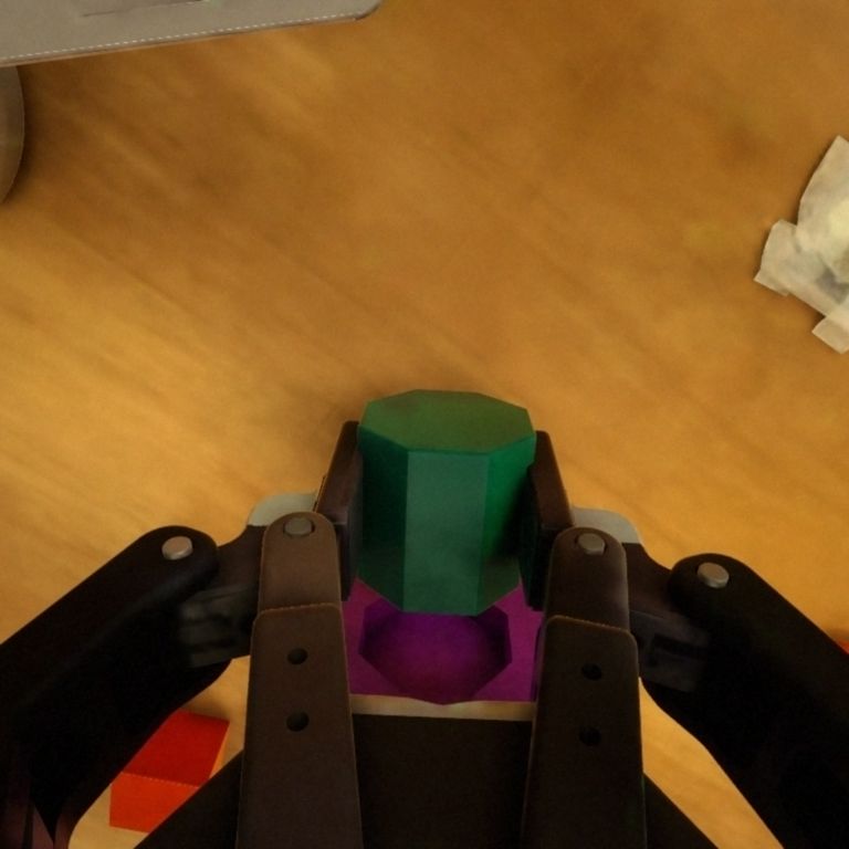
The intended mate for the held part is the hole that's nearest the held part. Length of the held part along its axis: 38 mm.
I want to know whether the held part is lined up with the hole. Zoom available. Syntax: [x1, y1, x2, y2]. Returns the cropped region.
[210, 399, 660, 849]
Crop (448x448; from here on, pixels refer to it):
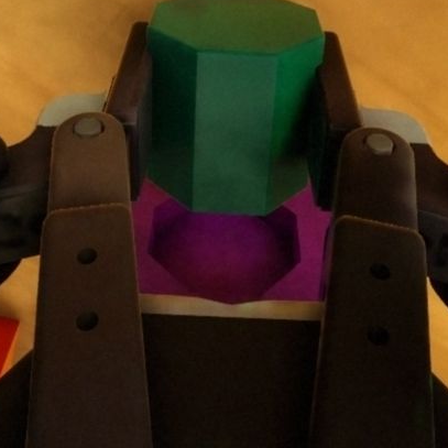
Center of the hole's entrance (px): (225, 232)
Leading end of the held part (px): (228, 164)
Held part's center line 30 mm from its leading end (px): (235, 50)
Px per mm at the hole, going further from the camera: 2.9
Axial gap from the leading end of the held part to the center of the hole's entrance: 21.3 mm
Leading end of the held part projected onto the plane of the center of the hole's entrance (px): (224, 231)
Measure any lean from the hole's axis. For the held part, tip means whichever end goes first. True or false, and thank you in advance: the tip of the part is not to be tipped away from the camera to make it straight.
False
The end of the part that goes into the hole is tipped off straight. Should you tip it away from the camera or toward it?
away
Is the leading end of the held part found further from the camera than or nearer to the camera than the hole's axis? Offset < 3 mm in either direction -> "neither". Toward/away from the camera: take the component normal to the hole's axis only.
neither
